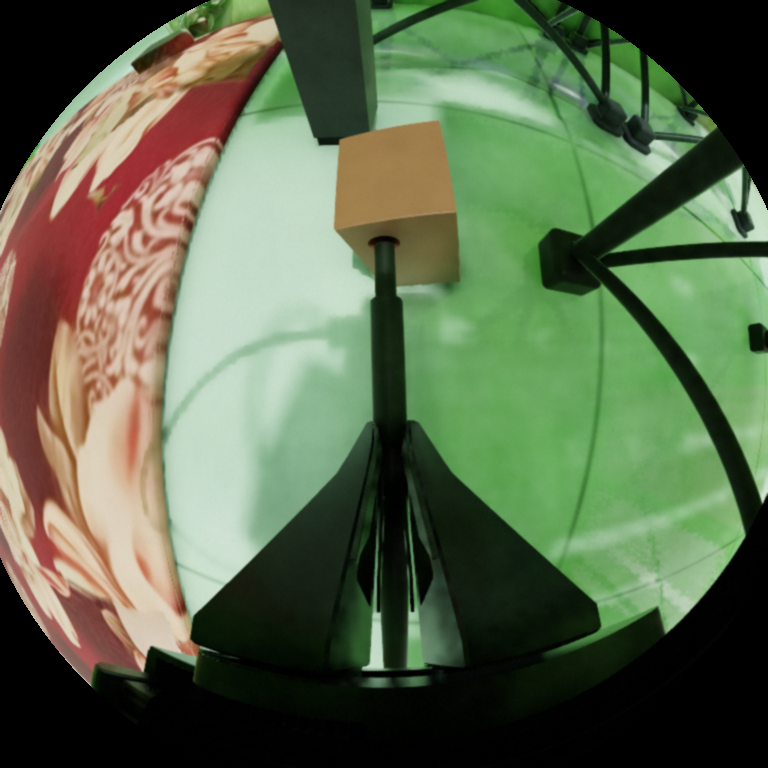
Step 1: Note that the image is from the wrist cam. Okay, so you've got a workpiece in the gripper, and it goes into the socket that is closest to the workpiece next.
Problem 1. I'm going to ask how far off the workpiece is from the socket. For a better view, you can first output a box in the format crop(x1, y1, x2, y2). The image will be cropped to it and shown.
crop(280, 180, 450, 350)
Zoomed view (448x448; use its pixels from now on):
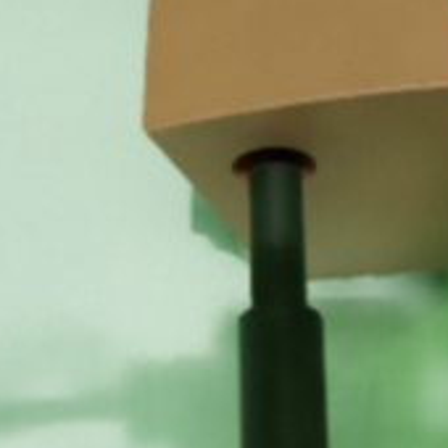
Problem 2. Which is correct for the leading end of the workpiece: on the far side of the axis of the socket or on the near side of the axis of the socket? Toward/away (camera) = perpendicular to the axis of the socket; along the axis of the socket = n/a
Near side
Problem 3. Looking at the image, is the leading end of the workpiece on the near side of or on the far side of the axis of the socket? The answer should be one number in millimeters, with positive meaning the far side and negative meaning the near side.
-5.5
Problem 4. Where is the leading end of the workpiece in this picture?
[274, 172]
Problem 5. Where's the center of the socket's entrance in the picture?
[274, 167]
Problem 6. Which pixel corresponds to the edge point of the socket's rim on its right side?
[316, 166]
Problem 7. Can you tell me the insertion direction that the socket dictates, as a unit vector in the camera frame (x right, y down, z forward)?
[-0.02, -1.00, 0.01]
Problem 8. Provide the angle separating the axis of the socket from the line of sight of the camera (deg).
62
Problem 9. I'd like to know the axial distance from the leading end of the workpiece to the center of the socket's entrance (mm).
3.8
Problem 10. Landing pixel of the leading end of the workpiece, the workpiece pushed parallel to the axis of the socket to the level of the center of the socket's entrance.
[274, 150]
